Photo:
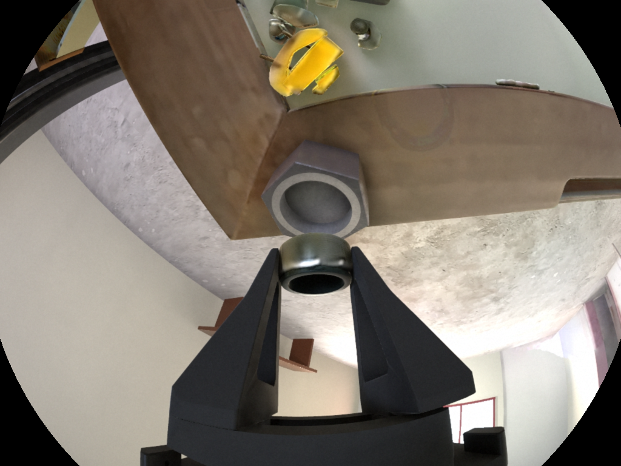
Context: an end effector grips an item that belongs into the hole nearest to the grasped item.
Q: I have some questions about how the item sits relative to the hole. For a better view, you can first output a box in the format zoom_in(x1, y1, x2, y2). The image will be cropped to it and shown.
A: zoom_in(250, 120, 410, 280)
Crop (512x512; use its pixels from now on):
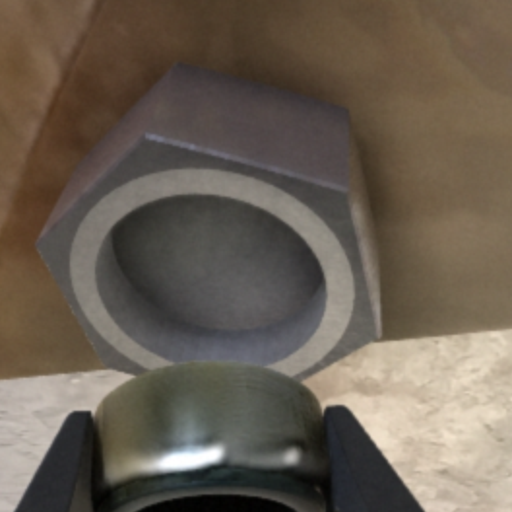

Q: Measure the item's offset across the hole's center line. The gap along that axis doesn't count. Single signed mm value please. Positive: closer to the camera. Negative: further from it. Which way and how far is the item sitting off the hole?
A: -10

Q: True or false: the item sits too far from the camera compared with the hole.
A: True

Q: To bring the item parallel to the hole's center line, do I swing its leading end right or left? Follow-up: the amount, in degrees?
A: right, 12 degrees

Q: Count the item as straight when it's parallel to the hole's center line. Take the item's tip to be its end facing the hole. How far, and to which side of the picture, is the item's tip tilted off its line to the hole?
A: 12° to the left

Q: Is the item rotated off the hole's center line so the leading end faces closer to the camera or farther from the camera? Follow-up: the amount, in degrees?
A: closer, 7 degrees

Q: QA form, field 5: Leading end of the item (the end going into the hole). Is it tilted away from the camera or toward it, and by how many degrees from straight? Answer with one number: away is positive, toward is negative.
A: -7°
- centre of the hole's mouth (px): (209, 292)
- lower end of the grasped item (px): (207, 421)
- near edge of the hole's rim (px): (227, 196)
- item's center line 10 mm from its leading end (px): (210, 480)
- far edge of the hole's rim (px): (194, 368)
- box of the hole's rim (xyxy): [95, 193, 327, 371]
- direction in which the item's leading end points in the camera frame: [-0.03, -0.83, 0.56]

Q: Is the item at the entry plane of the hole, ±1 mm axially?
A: no
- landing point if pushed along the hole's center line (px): (223, 339)
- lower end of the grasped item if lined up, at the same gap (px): (190, 374)
